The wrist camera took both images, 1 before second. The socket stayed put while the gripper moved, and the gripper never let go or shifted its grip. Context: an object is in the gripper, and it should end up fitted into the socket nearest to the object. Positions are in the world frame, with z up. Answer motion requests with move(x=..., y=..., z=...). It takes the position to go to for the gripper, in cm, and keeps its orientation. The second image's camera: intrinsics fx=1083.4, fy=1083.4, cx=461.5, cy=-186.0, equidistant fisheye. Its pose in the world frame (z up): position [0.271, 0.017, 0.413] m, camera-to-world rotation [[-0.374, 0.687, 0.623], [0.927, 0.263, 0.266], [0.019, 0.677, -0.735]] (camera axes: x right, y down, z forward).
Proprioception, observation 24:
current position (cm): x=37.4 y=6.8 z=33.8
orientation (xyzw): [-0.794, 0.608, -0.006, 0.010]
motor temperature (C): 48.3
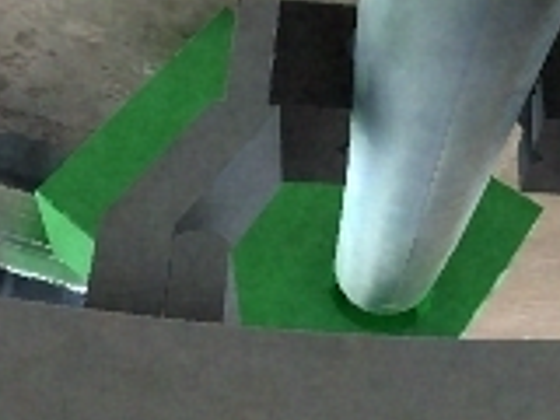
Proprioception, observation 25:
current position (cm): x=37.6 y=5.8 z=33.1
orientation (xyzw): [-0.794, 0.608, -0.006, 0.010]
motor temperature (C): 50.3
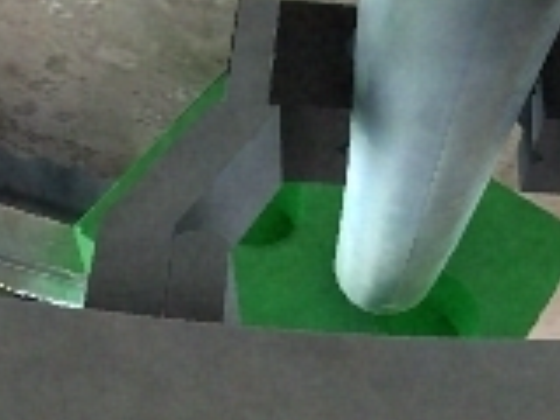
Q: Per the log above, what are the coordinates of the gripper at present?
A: x=37.6 y=5.8 z=33.1

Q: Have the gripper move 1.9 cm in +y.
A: move(x=37.6, y=7.7, z=33.1)
